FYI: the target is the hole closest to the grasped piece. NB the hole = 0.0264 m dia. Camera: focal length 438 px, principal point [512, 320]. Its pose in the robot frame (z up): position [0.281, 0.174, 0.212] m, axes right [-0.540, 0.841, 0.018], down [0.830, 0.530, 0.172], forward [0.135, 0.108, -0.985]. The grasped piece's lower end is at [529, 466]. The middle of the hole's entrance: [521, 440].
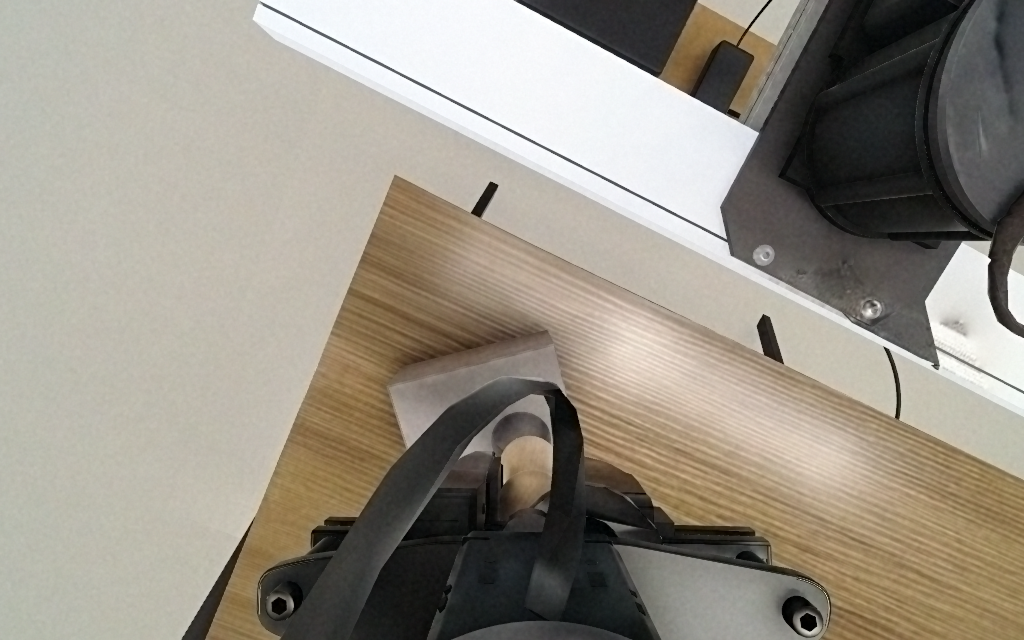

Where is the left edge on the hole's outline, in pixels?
[491, 443]
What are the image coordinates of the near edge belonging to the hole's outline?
[518, 411]
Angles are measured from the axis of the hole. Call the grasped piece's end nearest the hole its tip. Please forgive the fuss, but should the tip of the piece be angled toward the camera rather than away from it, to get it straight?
Yes
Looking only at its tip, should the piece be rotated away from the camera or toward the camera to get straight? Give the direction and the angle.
Toward the camera, 16°
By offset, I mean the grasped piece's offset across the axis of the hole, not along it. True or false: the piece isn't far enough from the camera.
False
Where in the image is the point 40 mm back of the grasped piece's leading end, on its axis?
[531, 496]
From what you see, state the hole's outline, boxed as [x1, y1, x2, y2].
[491, 411, 550, 467]
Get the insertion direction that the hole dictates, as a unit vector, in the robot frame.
[0.00, 0.00, -1.00]
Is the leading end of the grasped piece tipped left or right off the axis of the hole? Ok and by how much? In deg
right, 1 degree
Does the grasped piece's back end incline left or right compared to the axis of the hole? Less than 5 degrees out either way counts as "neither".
neither
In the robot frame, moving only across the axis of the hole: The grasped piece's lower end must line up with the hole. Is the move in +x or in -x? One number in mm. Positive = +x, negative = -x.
-1
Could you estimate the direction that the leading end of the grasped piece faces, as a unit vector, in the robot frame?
[0.20, 0.18, -0.96]
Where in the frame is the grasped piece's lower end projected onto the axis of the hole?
[522, 458]
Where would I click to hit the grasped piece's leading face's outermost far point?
[532, 497]
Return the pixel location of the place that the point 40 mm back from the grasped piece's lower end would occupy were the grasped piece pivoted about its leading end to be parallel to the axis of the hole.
[536, 530]
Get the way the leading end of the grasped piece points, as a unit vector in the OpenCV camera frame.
[0.03, 0.10, 0.99]
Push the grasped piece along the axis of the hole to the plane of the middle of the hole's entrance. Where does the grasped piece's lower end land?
[527, 447]
